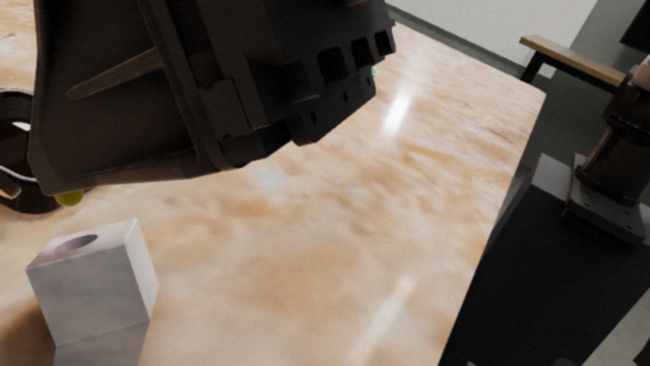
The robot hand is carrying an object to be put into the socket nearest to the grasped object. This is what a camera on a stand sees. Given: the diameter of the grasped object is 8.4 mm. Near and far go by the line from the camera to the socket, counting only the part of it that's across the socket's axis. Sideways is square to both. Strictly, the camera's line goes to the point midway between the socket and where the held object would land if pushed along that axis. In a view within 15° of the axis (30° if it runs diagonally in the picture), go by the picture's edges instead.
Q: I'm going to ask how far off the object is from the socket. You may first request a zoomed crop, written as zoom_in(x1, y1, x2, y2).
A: zoom_in(20, 170, 130, 280)
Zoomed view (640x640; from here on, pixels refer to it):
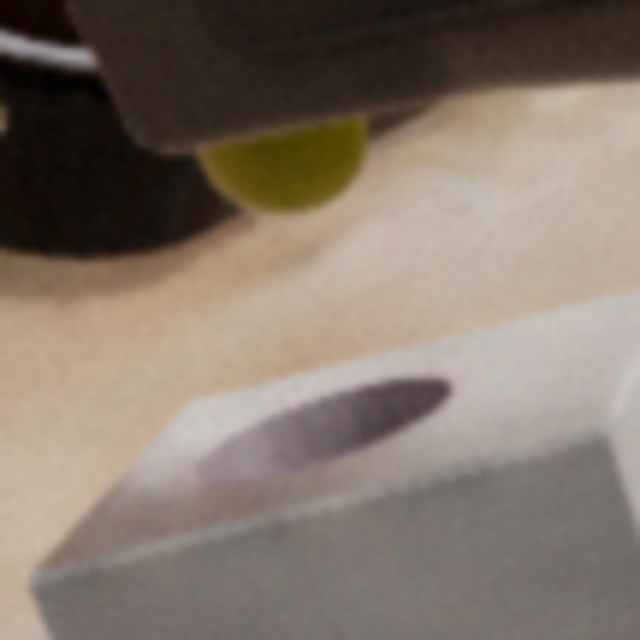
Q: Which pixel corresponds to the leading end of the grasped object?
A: (312, 209)
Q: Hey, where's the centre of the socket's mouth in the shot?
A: (326, 427)
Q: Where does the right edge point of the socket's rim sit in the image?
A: (452, 384)
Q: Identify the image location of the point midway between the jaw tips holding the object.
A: (175, 5)
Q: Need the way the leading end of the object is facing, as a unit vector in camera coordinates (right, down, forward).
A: [0.21, 0.93, 0.29]
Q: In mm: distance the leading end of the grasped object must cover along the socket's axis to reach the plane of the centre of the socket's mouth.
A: 13.2 mm
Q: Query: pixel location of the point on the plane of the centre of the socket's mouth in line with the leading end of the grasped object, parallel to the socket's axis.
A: (395, 439)
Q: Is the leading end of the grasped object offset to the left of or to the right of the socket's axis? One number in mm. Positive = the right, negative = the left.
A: 2.9
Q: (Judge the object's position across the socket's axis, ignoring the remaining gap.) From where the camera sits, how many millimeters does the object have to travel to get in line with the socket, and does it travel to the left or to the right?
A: 2.9 mm, to the left
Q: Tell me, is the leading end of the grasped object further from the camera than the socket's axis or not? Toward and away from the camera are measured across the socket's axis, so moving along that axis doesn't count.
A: No
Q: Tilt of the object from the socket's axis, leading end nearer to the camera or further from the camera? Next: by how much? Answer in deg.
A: 1° further
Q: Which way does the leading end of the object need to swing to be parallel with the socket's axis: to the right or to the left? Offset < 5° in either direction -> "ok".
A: ok
